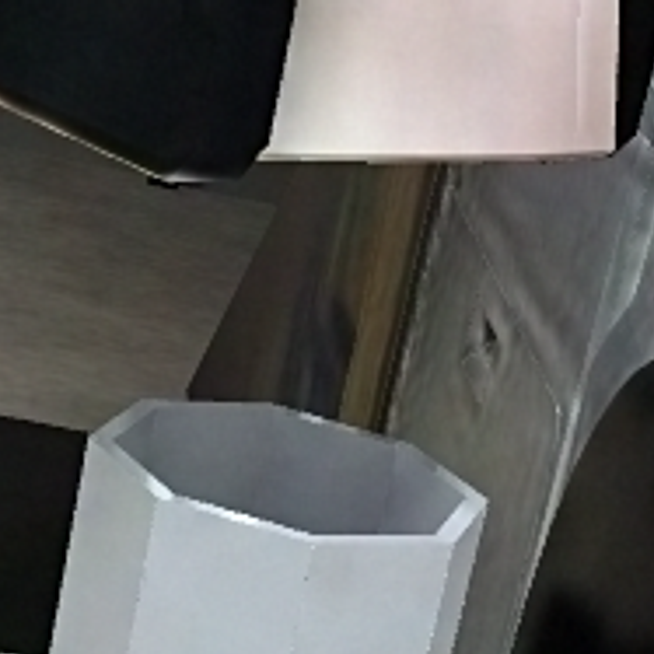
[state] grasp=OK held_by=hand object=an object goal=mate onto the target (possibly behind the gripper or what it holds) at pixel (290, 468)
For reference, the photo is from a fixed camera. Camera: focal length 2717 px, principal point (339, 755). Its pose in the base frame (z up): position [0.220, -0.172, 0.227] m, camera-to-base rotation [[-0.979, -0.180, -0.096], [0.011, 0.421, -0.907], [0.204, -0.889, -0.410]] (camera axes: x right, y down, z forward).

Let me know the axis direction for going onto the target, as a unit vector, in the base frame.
[0.00, 0.00, -1.00]

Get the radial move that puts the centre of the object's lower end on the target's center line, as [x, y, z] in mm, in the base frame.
[-0.1, -0.5, 0.0]

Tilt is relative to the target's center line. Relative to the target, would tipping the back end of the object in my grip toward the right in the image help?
Yes

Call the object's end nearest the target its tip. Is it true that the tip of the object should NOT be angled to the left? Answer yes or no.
no

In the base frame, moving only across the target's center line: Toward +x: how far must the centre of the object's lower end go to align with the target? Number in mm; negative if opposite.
-0.1

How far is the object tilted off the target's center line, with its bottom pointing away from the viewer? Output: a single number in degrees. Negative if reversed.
-10

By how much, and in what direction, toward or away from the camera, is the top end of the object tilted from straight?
10° away from the camera
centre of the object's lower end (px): (355, 151)
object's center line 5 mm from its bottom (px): (356, 69)
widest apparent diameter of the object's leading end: 515 px
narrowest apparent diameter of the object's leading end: 18 px
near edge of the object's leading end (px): (343, 161)
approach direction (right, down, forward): [-0.20, 0.89, 0.41]
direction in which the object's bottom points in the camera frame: [-0.01, 0.97, 0.25]
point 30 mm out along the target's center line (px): (386, 14)
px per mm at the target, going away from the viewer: 4.8
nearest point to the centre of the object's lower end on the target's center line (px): (357, 150)
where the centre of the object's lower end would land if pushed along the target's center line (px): (288, 470)
